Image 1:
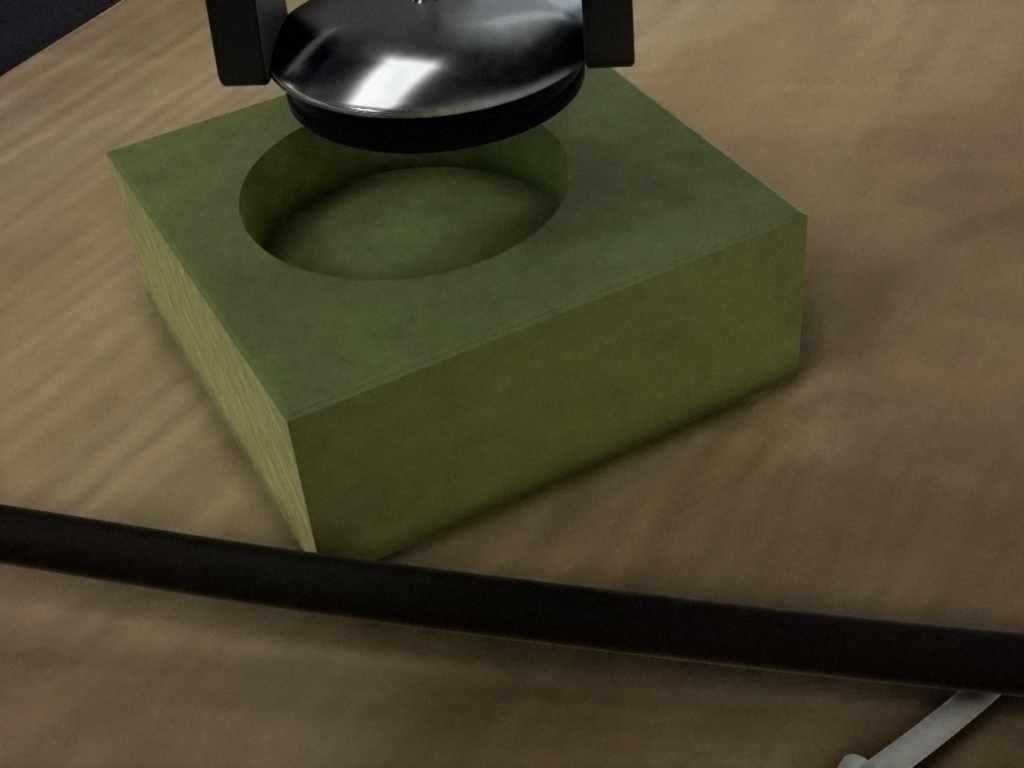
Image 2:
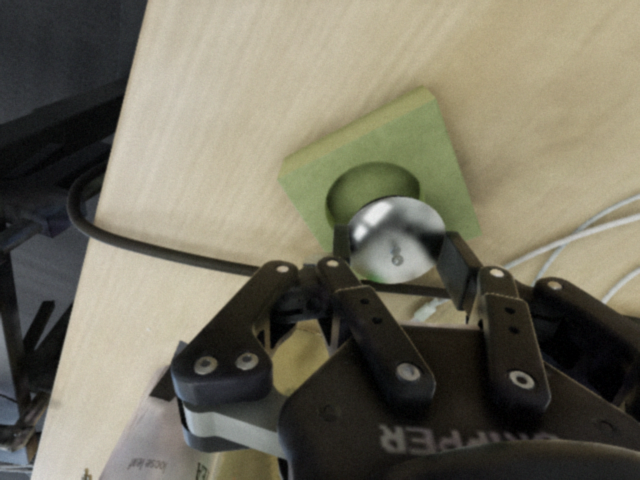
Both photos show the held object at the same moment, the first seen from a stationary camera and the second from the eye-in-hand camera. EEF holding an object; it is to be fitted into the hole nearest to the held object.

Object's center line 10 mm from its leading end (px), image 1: x=429, y=20
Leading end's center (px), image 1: x=436, y=80
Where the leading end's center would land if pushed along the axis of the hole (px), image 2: x=387, y=215
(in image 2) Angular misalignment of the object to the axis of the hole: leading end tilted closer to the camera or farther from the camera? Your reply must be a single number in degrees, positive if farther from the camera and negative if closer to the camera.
2
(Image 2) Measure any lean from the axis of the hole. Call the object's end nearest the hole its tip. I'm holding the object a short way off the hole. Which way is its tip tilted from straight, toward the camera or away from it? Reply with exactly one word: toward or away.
away
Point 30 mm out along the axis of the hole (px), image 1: x=380, y=14
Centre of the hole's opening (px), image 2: x=374, y=208
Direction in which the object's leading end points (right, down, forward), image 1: [0.07, 0.79, 0.61]
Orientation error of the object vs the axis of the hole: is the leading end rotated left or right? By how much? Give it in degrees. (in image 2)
Left, 1 degree
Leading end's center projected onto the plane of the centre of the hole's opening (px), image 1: x=449, y=192
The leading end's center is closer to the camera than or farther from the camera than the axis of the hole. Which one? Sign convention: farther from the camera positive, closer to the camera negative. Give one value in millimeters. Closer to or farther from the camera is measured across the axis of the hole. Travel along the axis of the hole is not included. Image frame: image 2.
6.1
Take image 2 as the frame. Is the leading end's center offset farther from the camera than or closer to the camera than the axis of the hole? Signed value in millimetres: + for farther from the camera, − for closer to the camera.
6.1
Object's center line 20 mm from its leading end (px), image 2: x=397, y=258
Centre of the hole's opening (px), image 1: x=404, y=180
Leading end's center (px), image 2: x=391, y=235
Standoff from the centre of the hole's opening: 20.4 mm
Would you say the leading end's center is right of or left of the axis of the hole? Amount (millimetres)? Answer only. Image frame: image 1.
Right, 7.1 mm
